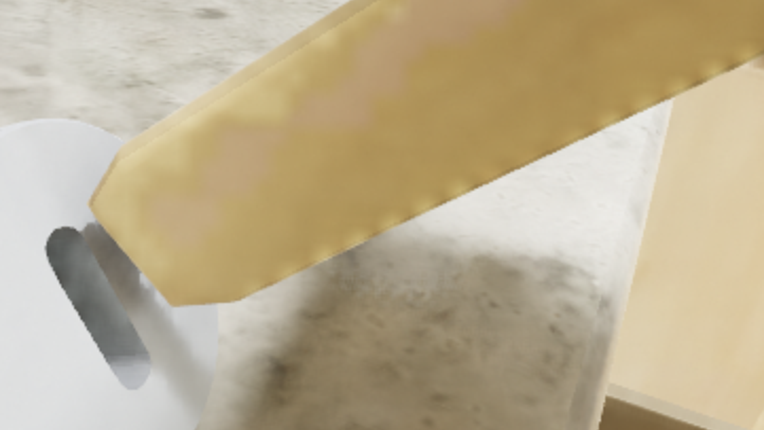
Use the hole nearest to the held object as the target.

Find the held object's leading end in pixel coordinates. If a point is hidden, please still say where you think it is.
(135, 252)
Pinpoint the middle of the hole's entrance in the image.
(101, 311)
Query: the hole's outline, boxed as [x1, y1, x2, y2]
[46, 226, 150, 390]
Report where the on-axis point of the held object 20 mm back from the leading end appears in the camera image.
(265, 180)
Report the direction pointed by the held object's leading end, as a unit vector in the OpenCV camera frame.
[-0.78, 0.25, 0.57]
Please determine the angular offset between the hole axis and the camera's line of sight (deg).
45 degrees
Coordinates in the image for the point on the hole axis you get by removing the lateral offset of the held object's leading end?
(134, 308)
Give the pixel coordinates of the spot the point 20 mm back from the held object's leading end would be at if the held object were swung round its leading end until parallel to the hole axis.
(294, 230)
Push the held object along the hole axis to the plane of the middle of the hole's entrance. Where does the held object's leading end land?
(102, 257)
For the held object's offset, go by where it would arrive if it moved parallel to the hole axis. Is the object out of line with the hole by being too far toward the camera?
No
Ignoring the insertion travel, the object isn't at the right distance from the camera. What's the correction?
Bring it closer to the camera.
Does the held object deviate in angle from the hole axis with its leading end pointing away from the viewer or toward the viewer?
Away
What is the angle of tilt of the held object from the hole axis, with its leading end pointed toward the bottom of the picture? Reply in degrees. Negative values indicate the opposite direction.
+14
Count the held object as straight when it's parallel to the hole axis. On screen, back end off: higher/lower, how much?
Higher, 14°
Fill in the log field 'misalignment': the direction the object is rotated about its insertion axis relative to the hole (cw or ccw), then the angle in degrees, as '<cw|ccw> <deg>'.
ccw 3
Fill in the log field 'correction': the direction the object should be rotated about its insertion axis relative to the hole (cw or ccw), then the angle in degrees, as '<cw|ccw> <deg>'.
cw 3
